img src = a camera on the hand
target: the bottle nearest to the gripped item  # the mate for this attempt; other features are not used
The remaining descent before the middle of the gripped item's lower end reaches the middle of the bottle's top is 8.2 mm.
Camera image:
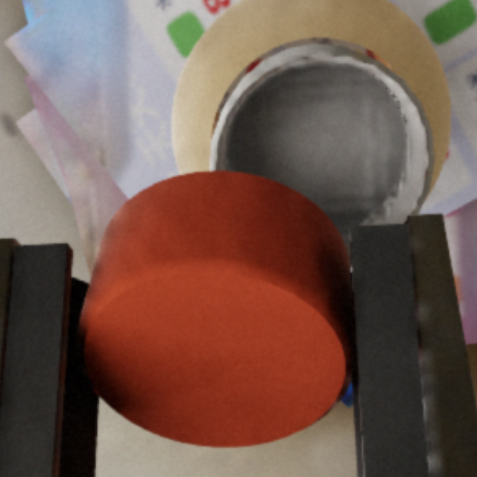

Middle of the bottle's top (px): [320, 165]
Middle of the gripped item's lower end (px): [223, 275]
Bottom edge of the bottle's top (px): [315, 273]
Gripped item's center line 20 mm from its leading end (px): [213, 369]
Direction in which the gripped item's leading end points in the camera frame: [0.08, -0.70, 0.71]
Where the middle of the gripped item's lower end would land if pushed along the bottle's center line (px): [225, 260]
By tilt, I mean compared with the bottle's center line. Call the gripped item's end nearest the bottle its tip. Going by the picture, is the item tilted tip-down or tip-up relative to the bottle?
tip-up
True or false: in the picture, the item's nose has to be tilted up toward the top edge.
False
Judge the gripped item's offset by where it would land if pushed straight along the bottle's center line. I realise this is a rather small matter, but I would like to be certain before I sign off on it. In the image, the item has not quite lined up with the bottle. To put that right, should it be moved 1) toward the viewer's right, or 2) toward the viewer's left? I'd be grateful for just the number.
1
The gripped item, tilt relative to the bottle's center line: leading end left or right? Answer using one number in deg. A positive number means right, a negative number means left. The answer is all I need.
1
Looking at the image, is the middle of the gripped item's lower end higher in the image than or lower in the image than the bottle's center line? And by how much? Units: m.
Lower, 0.0163 m
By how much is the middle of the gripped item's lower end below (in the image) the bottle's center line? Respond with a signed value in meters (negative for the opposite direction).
0.0163
